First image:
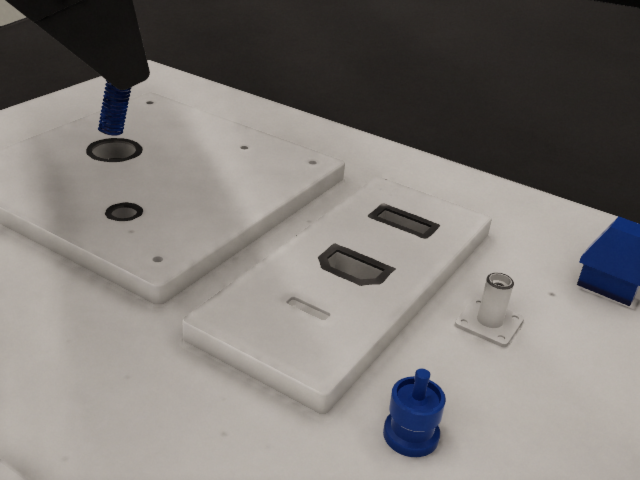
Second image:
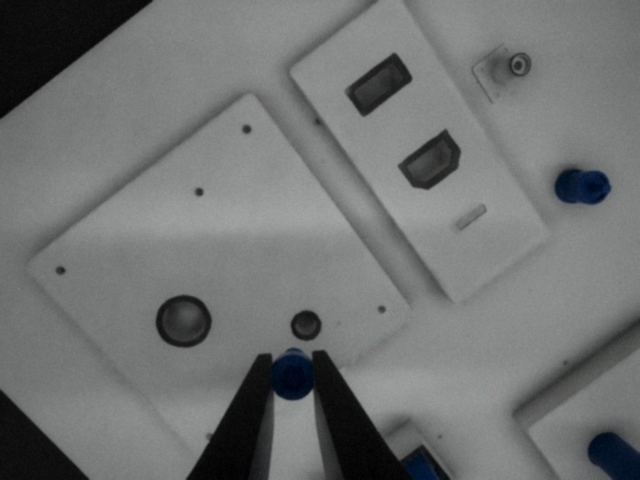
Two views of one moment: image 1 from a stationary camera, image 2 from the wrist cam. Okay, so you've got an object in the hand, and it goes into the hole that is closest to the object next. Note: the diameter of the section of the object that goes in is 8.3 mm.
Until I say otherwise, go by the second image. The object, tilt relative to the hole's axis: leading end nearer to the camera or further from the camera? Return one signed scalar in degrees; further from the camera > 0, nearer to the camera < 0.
+14
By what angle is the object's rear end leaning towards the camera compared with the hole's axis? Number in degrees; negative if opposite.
+14
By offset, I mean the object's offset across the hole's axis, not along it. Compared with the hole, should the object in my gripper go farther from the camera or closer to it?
It should go closer to the camera.
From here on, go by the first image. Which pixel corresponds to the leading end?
(110, 131)
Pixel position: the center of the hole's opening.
(124, 211)
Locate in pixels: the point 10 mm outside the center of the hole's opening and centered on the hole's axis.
(122, 186)
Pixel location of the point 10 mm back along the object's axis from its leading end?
(115, 103)
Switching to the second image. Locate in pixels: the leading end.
(293, 359)
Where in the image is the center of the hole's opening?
(306, 325)
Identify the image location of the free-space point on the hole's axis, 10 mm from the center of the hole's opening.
(307, 334)
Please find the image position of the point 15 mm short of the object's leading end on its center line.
(293, 367)
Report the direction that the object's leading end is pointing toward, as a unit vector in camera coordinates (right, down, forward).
[-0.06, 0.09, 0.99]
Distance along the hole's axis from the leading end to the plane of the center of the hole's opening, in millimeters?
28.2 mm
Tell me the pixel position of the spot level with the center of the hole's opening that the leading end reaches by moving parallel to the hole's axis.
(291, 330)
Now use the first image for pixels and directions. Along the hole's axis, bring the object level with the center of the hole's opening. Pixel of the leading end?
(116, 204)
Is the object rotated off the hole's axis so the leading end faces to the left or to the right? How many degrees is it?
14 degrees left
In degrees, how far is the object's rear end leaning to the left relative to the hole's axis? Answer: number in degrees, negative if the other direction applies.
-14
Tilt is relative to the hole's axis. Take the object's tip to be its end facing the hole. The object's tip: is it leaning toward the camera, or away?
toward
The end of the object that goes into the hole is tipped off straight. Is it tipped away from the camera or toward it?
toward
